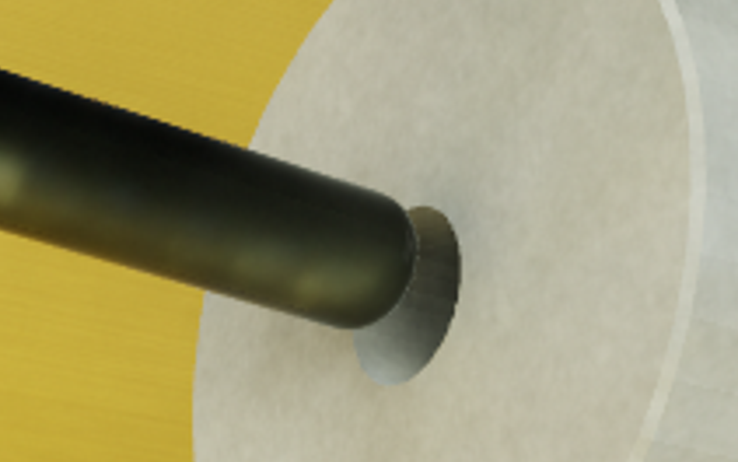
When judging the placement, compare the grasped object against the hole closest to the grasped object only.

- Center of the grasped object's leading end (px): x=389, y=270
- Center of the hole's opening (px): x=404, y=295
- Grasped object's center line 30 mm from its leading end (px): x=25, y=158
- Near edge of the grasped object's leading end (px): x=427, y=279
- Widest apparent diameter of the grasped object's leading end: 130 px
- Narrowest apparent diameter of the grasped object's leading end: 76 px
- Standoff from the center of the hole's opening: 2 mm
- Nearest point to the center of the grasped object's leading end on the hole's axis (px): x=378, y=289
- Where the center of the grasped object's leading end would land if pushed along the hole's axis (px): x=415, y=276
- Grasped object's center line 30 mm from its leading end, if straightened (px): x=10, y=179

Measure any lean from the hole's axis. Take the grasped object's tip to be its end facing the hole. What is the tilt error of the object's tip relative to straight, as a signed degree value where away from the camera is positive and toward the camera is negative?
+3°

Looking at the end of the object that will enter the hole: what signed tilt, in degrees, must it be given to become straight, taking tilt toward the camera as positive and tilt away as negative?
3°

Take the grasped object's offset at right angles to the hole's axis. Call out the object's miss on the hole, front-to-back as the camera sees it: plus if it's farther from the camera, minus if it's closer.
-1 mm

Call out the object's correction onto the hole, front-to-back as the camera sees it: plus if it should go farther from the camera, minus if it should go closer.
+1 mm

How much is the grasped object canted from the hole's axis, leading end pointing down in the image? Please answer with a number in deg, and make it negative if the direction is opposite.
3

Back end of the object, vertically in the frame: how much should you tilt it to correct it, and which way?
3°, down
